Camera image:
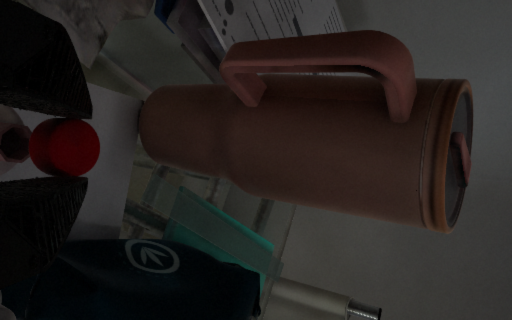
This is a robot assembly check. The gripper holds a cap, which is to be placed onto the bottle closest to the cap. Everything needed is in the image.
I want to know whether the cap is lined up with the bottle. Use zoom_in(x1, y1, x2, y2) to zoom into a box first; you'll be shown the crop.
zoom_in(0, 90, 110, 200)
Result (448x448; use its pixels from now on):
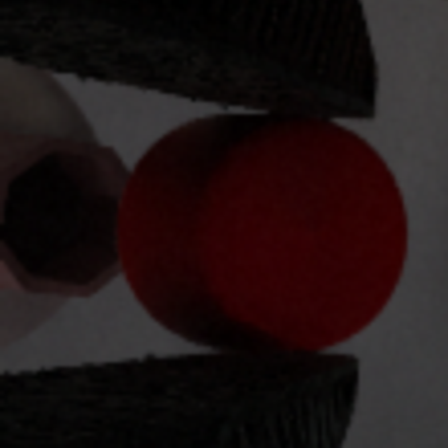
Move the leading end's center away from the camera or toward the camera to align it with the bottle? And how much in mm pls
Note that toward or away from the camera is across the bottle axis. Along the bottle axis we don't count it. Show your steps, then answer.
Leading end at (224, 231), bottle at (70, 218)
Gap along the axis ≈ 33.6 mm
Pushed straight on, it lands at (48, 205)
Its miss has a component of 23.1 px toward the camera
Scale that way ≈ 8.79 px/mm
Offset = 23.1 / 8.79 = 2.6 mm
Final answer: Away, 2.6 mm
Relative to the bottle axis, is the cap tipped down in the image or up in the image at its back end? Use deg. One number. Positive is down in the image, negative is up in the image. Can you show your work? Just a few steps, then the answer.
Leading end at (224, 231)
10 mm back along its center line: (281, 233)
If it were straight, that would be at (282, 240)
The difference has a component of 6.6 px up in the image
At about 10.06 px/mm, that's 6.6 / 10.06 = 0.7 mm
Its back end leans asin(0.7 / 10) = 4° that way, so its leading end points down in the image
Final answer: -4
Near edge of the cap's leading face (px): (110, 214)
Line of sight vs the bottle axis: 29 degrees
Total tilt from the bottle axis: 4 degrees
